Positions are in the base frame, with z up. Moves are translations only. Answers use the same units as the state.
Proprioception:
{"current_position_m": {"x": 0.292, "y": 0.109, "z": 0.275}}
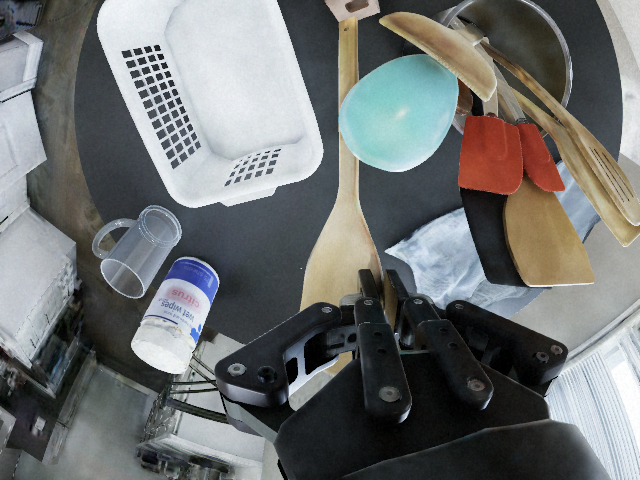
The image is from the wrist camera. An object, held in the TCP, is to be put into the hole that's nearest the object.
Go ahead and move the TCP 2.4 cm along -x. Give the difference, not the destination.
{"x": -0.024, "y": 0.000, "z": 0.000}
